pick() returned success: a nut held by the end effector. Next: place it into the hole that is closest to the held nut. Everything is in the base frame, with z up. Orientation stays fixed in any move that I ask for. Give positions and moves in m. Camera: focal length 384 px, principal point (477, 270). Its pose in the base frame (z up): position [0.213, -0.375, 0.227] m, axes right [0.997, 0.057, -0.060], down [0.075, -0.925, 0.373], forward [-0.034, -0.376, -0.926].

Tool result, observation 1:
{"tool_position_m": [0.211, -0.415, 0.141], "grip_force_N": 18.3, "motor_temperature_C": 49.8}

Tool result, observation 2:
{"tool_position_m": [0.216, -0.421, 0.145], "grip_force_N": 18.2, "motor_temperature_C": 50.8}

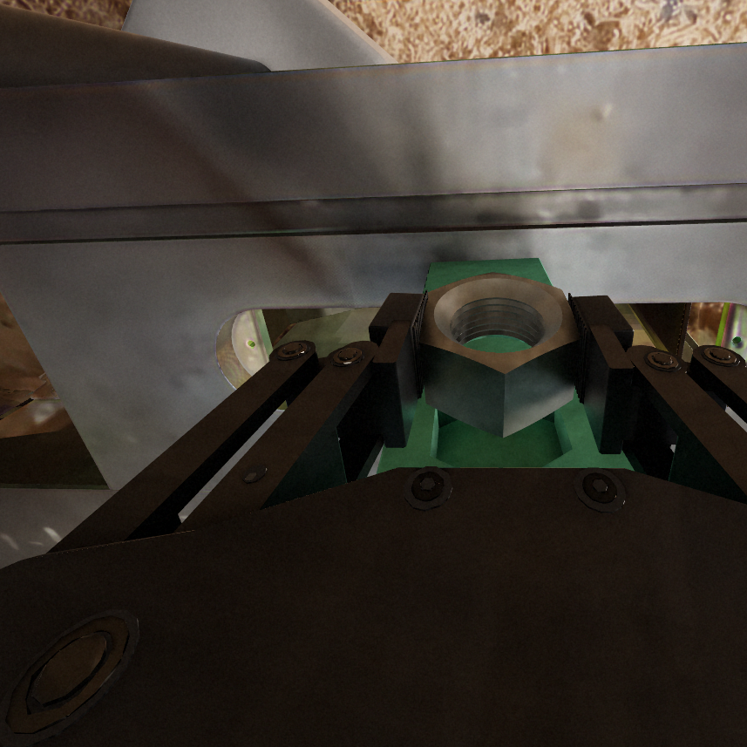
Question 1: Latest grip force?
18.2 N
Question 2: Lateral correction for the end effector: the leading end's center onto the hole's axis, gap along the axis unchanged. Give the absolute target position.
[0.216, -0.421, 0.136]
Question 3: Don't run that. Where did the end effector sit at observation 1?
[0.211, -0.415, 0.141]
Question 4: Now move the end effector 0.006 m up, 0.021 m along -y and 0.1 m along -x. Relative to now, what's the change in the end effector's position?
[-0.100, -0.021, 0.006]
